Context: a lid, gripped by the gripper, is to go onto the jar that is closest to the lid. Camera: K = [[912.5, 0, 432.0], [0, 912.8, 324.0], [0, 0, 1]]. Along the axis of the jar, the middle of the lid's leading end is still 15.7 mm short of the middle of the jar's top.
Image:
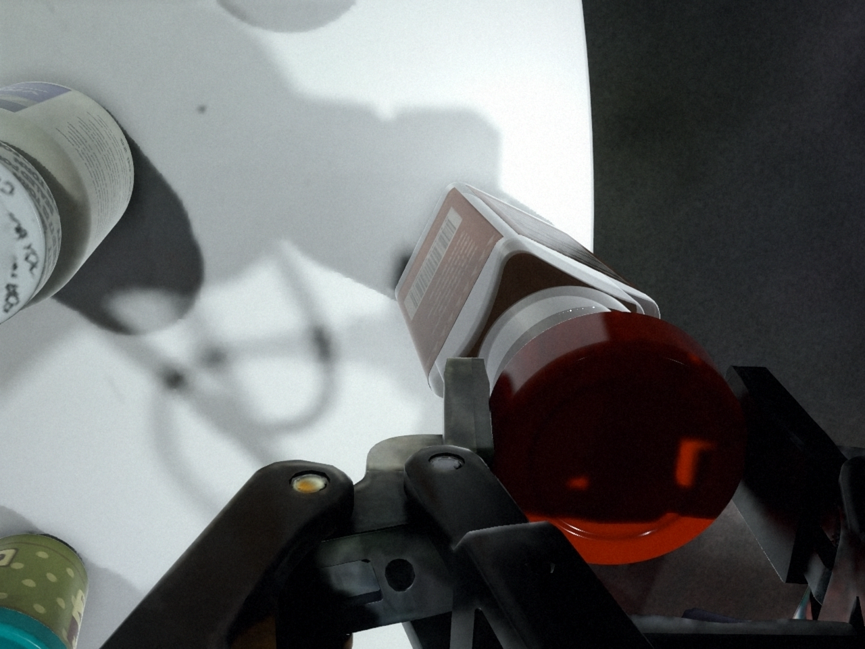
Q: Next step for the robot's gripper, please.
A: Swing the lid's rear end 8° to the right and 4° toward the top of the picture, pivoting on its leading end. Move the lid 0.8 mm to the right and 1.7 mm toward the bottom of the picture. Then slide it straight on.
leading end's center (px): (605, 422)
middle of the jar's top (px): (583, 398)
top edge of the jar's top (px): (588, 306)
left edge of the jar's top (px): (489, 403)
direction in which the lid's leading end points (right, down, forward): [-0.01, -0.38, 0.93]
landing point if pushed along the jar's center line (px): (579, 390)
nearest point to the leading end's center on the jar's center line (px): (608, 430)
